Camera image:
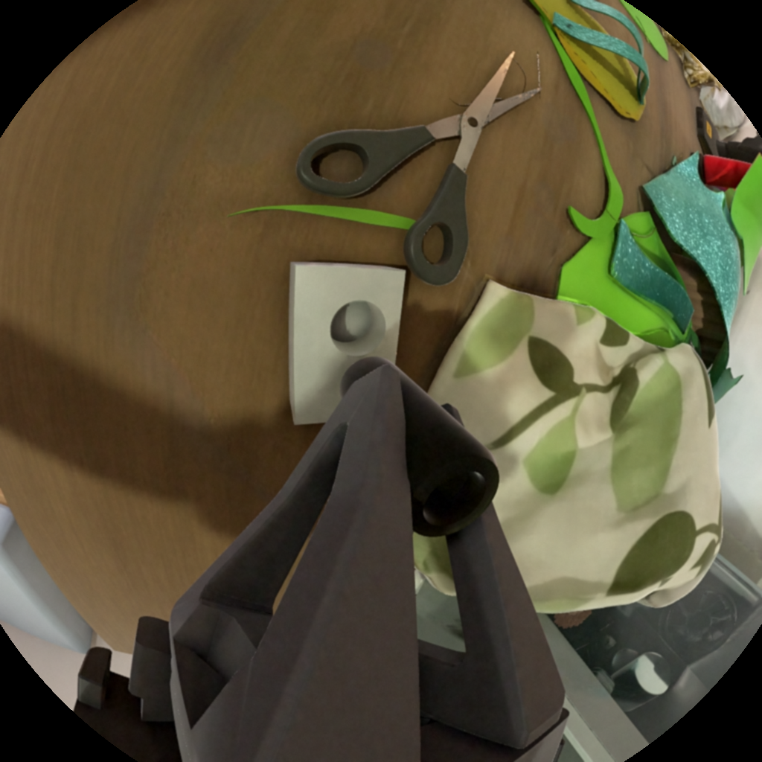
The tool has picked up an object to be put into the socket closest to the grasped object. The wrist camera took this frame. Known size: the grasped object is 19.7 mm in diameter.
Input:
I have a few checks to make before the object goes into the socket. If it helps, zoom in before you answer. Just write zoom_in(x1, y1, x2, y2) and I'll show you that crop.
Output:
zoom_in(150, 200, 520, 570)
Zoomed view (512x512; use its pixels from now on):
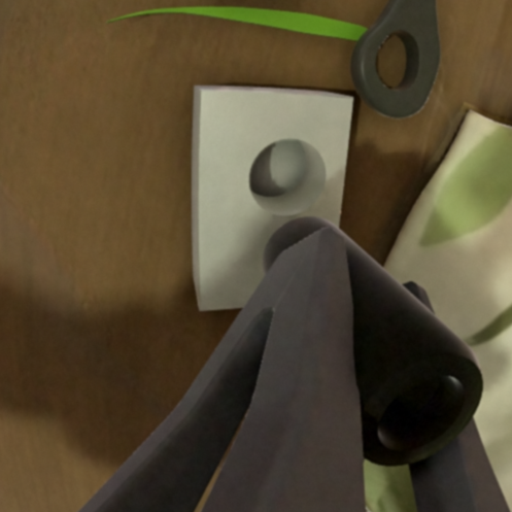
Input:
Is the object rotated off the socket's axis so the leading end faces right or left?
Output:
Right
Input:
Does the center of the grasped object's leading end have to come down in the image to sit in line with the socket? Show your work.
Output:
Leading end at [303, 256], socket at [288, 178]
Gap along the axis ≈ 24.2 mm
Pushed straight in, it lands at [277, 219]
Its miss has a component of 40.5 px down in the image
Scale that way ≈ 3.51 px/mm
Offset = 40.5 / 3.51 = 11.5 mm
Answer: No
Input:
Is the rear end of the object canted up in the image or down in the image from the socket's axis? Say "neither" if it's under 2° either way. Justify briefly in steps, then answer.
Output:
Leading end at [303, 256]
50 mm back along its center line: [407, 394]
If it were straight, that would be at [416, 408]
The difference has a component of 17.2 px up in the image
At about 5.38 px/mm, that's 17.2 / 5.38 = 3.2 mm
Its rear end leans asin(3.2 / 50) = 4° that way, so its leading end points down in the image
Answer: Up
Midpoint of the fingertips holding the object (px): [354, 268]
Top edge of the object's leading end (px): [302, 214]
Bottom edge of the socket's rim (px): [289, 215]
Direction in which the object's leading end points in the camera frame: [-0.30, -0.34, 0.89]
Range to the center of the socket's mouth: 11.6 cm
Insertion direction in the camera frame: [-0.33, -0.40, 0.86]
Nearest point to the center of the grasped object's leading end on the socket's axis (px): [318, 205]
